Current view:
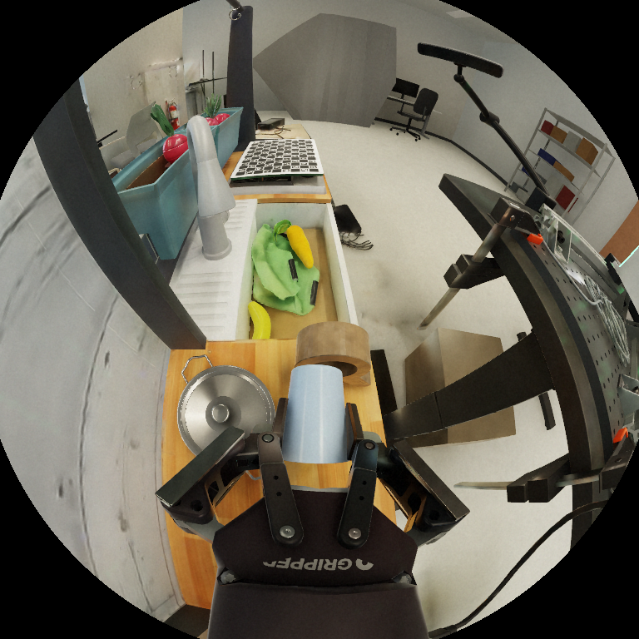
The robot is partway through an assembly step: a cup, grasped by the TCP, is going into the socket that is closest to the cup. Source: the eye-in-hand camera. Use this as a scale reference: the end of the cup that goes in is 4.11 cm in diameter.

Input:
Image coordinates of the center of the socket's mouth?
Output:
[332, 370]

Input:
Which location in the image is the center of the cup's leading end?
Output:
[316, 371]

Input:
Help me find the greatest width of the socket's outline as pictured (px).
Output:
49

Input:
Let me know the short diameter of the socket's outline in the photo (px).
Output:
16

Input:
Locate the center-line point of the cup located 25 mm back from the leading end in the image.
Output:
[315, 404]

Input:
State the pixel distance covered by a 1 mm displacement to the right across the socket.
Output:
1.1

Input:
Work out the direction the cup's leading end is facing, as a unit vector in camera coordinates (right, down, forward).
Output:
[0.02, -0.87, 0.49]

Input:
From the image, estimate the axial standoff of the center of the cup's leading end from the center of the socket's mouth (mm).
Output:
11.4

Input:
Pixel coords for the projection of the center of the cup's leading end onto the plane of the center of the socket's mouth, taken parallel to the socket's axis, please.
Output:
[317, 357]

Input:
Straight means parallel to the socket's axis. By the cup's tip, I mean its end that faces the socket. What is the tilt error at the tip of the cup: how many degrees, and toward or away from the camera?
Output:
3° toward the camera

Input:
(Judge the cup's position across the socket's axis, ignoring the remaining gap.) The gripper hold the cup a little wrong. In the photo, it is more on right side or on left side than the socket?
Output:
Left side

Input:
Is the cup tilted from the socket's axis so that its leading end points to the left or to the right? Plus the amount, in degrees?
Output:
0°

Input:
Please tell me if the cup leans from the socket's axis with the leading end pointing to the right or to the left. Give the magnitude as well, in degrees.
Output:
0°

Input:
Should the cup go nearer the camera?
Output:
No

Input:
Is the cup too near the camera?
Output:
Yes

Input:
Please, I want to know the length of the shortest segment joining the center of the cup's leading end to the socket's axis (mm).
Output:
31.3
